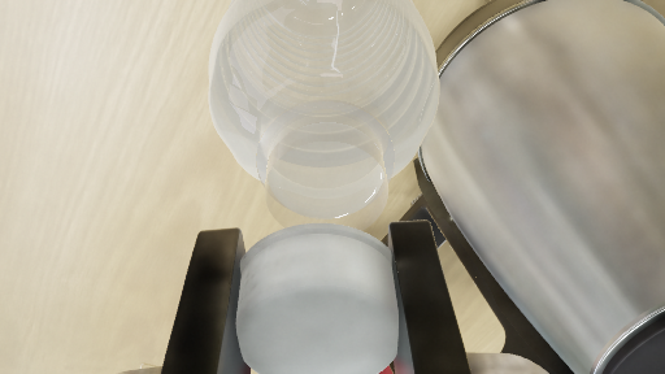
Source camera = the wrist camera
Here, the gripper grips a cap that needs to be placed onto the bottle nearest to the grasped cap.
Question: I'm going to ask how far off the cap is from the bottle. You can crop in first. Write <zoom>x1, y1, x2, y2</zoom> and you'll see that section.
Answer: <zoom>120, 4, 490, 374</zoom>
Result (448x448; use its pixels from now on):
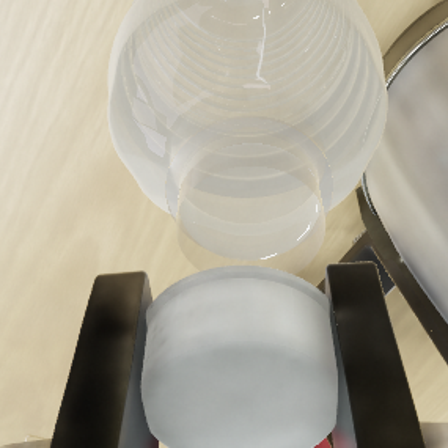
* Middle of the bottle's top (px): (249, 205)
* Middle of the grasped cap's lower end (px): (241, 340)
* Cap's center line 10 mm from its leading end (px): (242, 397)
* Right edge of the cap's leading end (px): (342, 338)
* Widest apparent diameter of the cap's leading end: 203 px
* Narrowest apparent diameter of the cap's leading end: 140 px
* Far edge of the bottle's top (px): (250, 261)
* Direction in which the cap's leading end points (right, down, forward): [-0.03, -0.60, 0.80]
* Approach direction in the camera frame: [-0.03, -0.59, 0.81]
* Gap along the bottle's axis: 28 mm
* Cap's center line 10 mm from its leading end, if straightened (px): (242, 396)
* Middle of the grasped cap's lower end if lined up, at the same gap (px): (252, 319)
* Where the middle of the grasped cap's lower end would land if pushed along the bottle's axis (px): (240, 225)

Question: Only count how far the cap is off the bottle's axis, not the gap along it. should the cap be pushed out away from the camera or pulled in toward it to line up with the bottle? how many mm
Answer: pulled in toward the camera, 4 mm

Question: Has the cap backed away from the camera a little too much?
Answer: Yes

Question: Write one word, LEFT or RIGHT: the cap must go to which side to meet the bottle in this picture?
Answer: RIGHT

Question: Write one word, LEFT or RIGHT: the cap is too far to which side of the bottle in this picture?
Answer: LEFT

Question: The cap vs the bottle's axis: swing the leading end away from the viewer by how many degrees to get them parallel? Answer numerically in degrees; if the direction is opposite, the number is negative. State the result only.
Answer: +1
